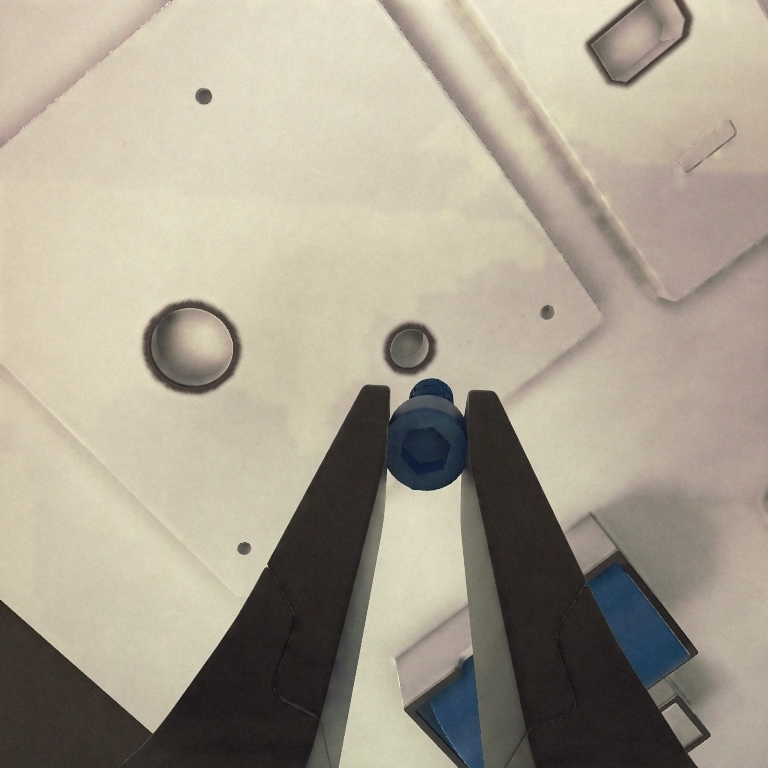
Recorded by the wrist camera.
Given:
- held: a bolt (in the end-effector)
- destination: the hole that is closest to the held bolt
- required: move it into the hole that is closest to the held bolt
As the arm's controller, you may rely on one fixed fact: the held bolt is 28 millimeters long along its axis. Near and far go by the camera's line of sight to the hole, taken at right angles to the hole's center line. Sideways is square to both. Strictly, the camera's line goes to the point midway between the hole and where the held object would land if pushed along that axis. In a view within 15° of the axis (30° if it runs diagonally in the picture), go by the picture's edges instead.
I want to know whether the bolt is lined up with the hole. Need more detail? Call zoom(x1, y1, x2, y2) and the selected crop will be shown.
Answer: zoom(300, 260, 510, 470)
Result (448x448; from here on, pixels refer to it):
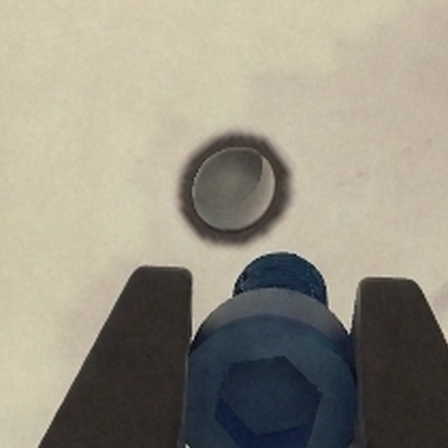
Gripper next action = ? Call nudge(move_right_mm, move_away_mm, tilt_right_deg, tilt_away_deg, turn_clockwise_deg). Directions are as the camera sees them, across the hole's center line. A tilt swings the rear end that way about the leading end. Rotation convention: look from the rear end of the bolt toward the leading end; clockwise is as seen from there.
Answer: nudge(1.1, 2.6, 8, 7, 0)
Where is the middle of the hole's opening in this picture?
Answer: (234, 190)
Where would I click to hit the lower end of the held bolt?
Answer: (280, 297)
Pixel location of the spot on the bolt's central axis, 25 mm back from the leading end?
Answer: (271, 391)
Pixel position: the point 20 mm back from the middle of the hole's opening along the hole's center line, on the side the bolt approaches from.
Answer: (262, 240)
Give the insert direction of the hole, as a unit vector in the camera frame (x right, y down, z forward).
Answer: [-0.11, -0.28, 0.95]
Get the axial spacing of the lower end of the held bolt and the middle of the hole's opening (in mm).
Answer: 44 mm
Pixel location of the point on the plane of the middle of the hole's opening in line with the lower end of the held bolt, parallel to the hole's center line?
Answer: (214, 175)
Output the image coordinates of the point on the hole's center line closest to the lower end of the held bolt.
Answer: (306, 316)
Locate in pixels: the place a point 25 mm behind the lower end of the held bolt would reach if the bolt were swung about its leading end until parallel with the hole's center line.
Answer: (338, 404)
